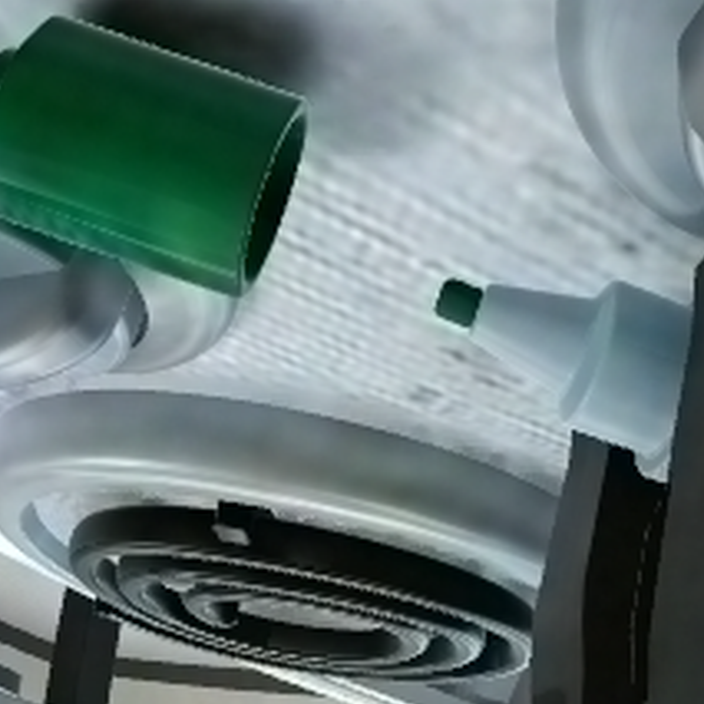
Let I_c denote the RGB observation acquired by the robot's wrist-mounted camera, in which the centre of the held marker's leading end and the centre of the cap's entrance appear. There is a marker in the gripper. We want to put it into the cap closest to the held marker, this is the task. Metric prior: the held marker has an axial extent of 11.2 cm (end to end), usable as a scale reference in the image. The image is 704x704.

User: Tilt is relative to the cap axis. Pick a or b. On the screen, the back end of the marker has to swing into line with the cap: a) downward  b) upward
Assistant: b
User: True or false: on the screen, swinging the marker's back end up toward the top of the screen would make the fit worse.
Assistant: False
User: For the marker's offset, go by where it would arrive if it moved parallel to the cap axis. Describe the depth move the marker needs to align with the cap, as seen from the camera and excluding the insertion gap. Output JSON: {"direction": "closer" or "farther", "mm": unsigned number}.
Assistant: {"direction": "closer", "mm": 3}
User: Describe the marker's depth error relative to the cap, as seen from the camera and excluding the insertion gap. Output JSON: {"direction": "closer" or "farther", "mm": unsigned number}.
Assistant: {"direction": "farther", "mm": 3}
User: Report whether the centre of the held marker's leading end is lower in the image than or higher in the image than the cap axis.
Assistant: lower
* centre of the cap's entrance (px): [275, 199]
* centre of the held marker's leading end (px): [438, 295]
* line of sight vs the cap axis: 81°
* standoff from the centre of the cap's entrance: 15 mm
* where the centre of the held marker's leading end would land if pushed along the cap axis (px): [268, 239]
